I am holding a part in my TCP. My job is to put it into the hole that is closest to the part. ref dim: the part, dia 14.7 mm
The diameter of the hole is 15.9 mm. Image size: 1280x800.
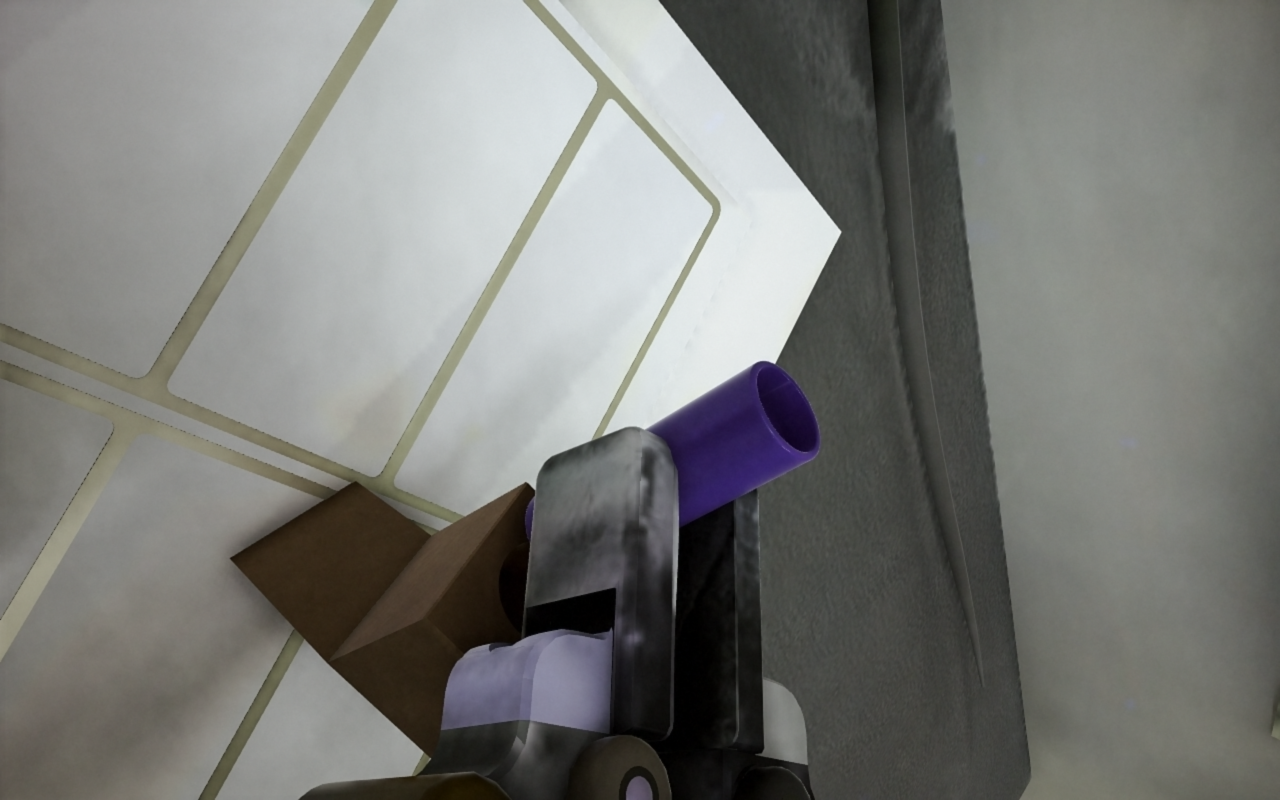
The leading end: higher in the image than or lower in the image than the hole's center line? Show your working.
Leading end at (561, 534), hole at (542, 591)
Gap along the axis ≈ 3.8 mm
Pushed straight in, it lands at (546, 541)
Its miss has a component of 43.6 px up in the image
Scale that way ≈ 6.48 px/mm
Offset = 43.6 / 6.48 = 6.7 mm
=> Higher
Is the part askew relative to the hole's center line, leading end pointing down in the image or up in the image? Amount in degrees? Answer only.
3 deg down
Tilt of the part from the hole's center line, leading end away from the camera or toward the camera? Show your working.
Leading end at (561, 534)
30 mm back along its center line: (705, 454)
If it were straight, that would be at (697, 469)
The difference has a component of 15.2 px away from the camera
At about 4.56 px/mm, that's 15.2 / 4.56 = 3.3 mm
Its rear end leans asin(3.3 / 30) = 6° that way, so its leading end points toward the camera
=> Toward
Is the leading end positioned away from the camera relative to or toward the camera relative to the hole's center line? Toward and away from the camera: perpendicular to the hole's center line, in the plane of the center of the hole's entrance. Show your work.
Leading end at (561, 534), hole at (542, 591)
Gap along the axis ≈ 3.8 mm
Pushed straight in, it lands at (546, 541)
Its miss has a component of 23.2 px away from the camera
Scale that way ≈ 4.99 px/mm
Offset = 23.2 / 4.99 = 4.6 mm
=> Away
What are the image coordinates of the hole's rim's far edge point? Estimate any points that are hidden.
(577, 574)
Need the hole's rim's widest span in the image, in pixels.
105
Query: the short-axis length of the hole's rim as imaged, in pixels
81
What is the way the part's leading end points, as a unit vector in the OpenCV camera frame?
[-0.71, 0.45, 0.54]
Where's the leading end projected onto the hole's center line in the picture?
(557, 585)
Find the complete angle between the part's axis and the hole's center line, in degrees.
7
